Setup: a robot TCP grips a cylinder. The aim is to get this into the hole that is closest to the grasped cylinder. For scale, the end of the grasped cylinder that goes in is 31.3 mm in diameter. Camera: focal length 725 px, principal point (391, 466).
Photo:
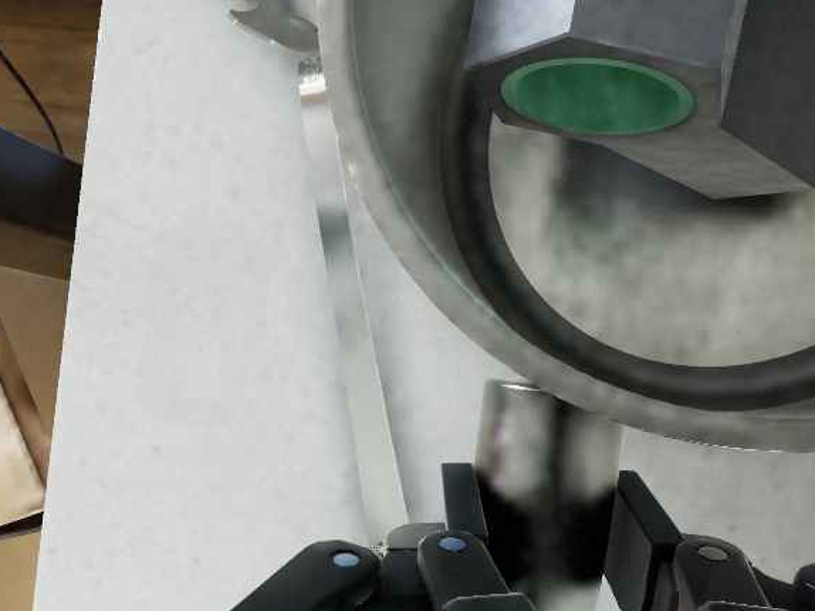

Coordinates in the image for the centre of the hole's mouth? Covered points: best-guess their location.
(594, 100)
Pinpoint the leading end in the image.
(556, 383)
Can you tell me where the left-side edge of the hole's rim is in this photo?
(512, 93)
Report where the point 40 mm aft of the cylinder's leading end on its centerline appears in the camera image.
(531, 560)
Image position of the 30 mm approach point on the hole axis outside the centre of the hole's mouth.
(566, 242)
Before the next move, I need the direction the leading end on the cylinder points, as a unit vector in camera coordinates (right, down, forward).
[0.10, -0.98, -0.18]
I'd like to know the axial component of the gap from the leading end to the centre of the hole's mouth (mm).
61.0 mm
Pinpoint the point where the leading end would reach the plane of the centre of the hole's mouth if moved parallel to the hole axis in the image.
(615, 88)
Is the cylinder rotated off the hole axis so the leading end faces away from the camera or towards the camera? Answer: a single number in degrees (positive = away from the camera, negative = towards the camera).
-4
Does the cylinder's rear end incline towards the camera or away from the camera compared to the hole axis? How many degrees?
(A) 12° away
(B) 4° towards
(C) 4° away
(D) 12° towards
C
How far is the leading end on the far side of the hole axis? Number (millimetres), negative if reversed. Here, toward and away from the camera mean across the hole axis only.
-7.5
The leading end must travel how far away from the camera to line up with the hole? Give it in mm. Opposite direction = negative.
+7.5
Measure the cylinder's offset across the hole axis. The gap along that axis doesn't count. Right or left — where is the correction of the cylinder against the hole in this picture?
Left
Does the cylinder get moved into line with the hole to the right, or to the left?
left
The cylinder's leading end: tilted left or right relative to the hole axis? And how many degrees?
left, 3°
